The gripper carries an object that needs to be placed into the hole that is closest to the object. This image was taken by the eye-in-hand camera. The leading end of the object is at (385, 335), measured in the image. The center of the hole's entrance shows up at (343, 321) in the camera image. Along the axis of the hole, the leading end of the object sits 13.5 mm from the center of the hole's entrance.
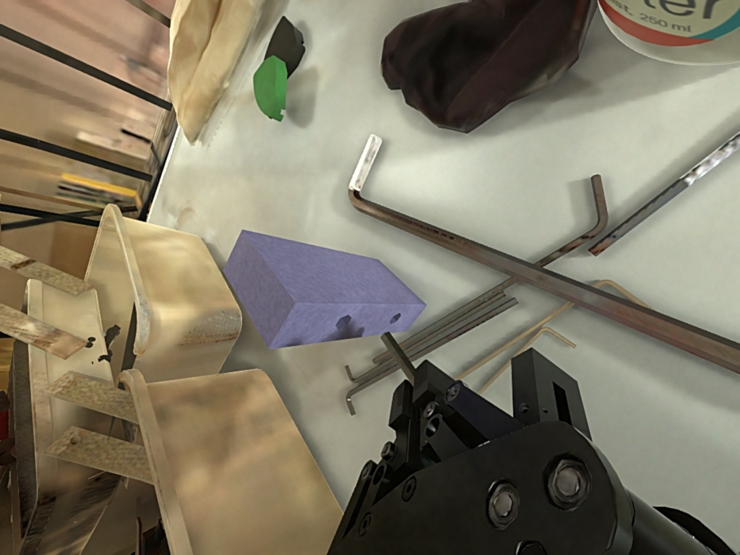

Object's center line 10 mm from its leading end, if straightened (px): (400, 352)
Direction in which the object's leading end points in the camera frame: [-0.50, -0.65, 0.57]
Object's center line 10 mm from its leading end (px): (398, 354)
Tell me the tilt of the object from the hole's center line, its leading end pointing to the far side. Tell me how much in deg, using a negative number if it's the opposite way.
4
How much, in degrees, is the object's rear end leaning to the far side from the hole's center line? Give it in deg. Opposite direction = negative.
-4
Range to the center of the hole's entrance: 12.5 cm
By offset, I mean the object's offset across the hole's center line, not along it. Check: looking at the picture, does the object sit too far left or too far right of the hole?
Too far right
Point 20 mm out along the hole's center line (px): (372, 358)
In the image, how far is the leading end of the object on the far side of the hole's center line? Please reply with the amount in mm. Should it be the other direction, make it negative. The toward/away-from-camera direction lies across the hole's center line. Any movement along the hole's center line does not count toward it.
7.5
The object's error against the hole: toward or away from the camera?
Away
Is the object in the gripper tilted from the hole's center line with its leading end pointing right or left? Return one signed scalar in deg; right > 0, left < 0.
6
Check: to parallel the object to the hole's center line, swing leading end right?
No
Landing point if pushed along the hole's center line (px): (365, 313)
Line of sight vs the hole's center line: 62°
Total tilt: 7°
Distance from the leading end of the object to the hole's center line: 12.2 mm
